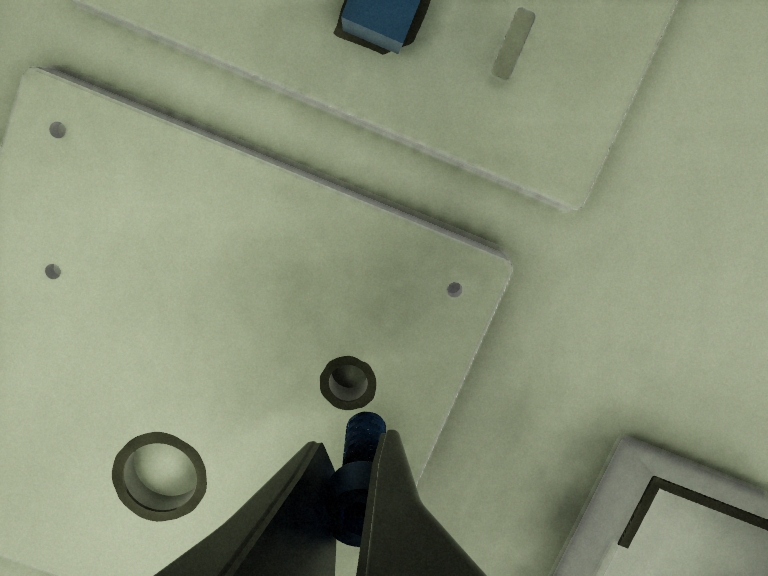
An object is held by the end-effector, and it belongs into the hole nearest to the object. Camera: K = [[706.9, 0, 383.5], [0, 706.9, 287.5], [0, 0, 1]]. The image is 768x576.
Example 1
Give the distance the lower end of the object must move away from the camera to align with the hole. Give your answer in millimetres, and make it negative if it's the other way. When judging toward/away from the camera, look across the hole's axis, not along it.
-4.9
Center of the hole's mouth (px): (348, 383)
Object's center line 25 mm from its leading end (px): (361, 506)
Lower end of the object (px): (366, 426)
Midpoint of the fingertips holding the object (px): (353, 450)
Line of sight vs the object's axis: 34°
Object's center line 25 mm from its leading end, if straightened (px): (363, 482)
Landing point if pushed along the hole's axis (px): (367, 405)
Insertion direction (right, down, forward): [-0.01, -0.20, 0.98]
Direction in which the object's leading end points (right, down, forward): [0.01, -0.38, 0.92]
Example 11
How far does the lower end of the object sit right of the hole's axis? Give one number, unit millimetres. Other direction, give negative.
4.7
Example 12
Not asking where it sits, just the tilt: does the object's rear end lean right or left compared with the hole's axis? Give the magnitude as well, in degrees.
0°
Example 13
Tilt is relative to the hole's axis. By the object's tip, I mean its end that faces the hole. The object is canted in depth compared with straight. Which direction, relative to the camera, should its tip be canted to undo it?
Away from the camera
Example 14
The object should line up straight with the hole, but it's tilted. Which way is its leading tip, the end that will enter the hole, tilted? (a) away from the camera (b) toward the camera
b
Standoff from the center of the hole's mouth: 12.2 mm
